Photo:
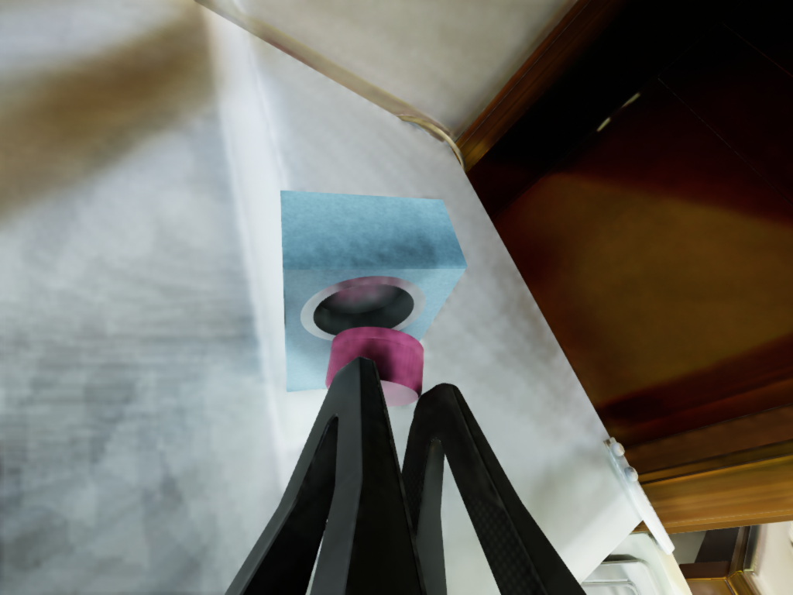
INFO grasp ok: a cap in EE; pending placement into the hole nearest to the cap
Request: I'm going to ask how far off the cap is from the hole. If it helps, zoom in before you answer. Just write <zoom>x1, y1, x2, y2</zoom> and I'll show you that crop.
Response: <zoom>260, 210, 480, 430</zoom>
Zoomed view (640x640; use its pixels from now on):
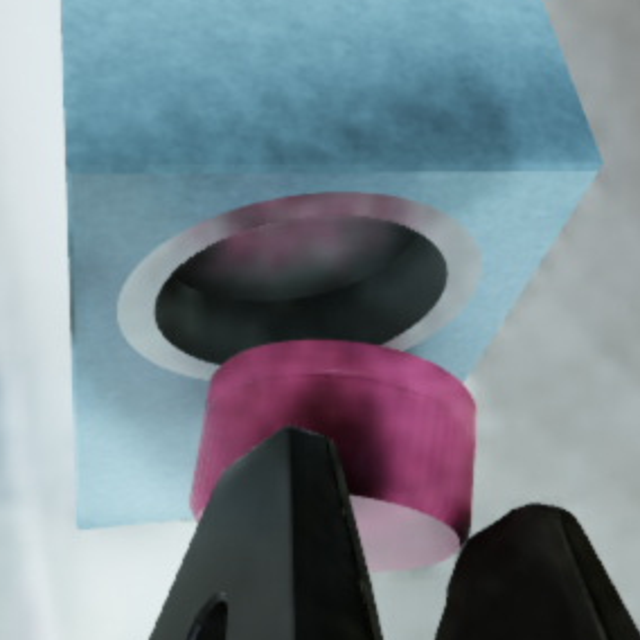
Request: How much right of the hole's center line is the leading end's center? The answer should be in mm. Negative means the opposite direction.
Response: 2.4
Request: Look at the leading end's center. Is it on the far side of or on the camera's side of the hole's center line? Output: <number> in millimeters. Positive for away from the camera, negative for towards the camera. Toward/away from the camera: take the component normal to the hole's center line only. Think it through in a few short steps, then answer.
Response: Leading end at [343, 399], hole at [304, 300]
Gap along the axis ≈ 6.1 mm
Pushed straight in, it lands at [334, 353]
Its miss has a component of 56.7 px away from the camera
Scale that way ≈ 4.16 px/mm
Offset = 56.7 / 4.16 = 13.6 mm
Final answer: 13.6
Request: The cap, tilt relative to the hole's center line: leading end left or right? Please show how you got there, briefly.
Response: Leading end at [343, 399]
10 mm back along its center line: [334, 482]
If it were straight, that would be at [358, 480]
The difference has a component of 23.8 px left
At about 9.03 px/mm, that's 23.8 / 9.03 = 2.6 mm
Its back end leans asin(2.6 / 10) = 15° that way, so its leading end points right
Final answer: right
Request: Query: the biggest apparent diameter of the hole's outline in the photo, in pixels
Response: 295 px
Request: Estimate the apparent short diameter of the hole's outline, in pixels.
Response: 147 px
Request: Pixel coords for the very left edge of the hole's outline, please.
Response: [157, 327]
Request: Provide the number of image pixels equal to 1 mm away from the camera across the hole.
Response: 4.6
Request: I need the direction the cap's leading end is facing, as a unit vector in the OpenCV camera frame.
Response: [0.07, -0.85, 0.53]
